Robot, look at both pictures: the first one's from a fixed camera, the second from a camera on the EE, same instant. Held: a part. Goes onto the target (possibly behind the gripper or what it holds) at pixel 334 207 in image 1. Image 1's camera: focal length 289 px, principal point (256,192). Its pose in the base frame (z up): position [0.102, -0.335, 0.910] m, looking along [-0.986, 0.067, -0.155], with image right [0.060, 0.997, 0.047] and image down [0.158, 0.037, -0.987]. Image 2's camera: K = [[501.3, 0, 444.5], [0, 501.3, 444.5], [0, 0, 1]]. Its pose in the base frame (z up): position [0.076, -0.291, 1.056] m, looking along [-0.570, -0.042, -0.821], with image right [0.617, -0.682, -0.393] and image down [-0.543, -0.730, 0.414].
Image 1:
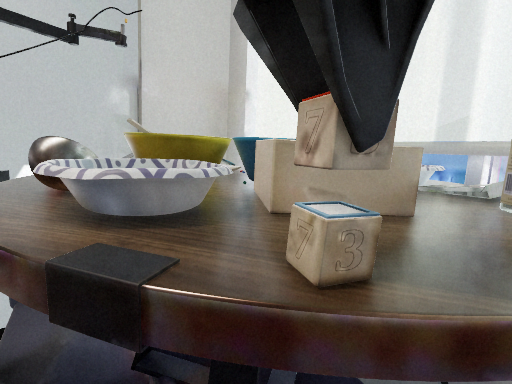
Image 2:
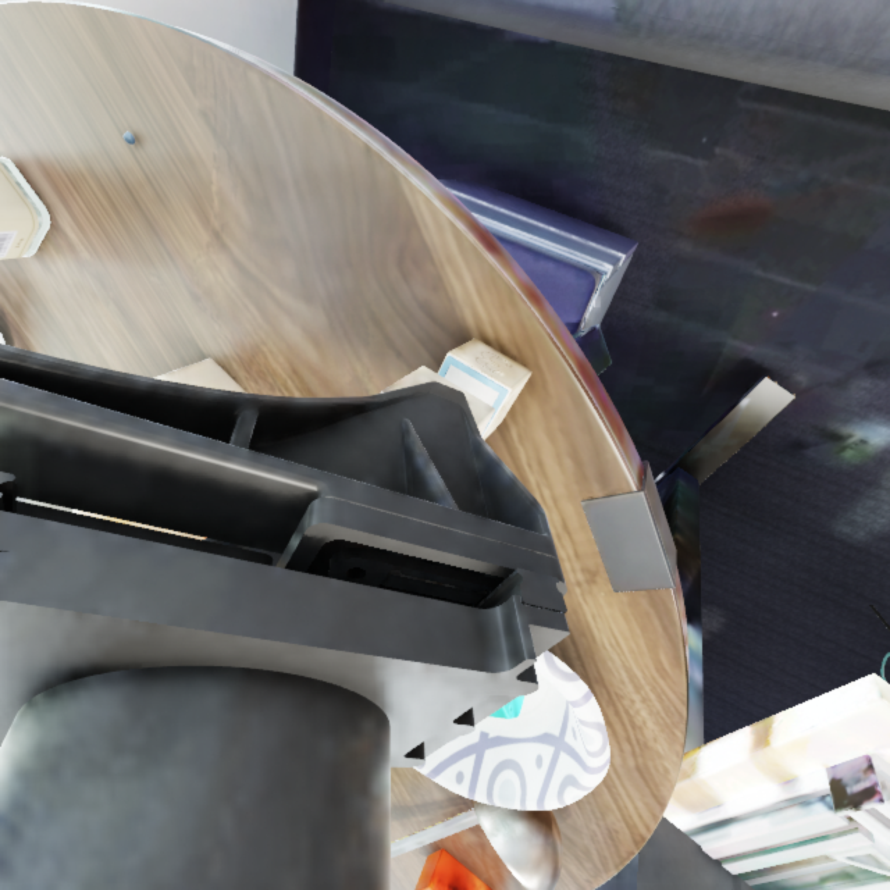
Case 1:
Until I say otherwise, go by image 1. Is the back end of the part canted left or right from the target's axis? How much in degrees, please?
1° left
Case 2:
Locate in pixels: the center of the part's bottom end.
(339,167)
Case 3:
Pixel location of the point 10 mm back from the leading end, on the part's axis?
(340,144)
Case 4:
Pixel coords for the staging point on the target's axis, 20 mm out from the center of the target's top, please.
(338,162)
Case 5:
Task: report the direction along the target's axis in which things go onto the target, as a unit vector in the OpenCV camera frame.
[-0.05, 0.99, 0.16]
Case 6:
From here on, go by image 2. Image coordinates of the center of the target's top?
(462,402)
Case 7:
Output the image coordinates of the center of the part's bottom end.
(443,418)
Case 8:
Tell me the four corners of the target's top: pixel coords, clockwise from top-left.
(446,353), (509,391), (476,447), (419,411)
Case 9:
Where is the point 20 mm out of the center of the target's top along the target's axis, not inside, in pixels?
(441,421)
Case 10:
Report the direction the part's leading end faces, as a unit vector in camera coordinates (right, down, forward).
[0.39, -0.44, 0.81]
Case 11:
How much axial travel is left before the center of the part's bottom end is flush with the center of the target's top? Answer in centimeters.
1.8 cm
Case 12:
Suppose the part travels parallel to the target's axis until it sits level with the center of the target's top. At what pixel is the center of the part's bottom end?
(461,401)
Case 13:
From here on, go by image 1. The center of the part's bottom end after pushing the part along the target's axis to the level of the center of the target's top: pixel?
(335,207)
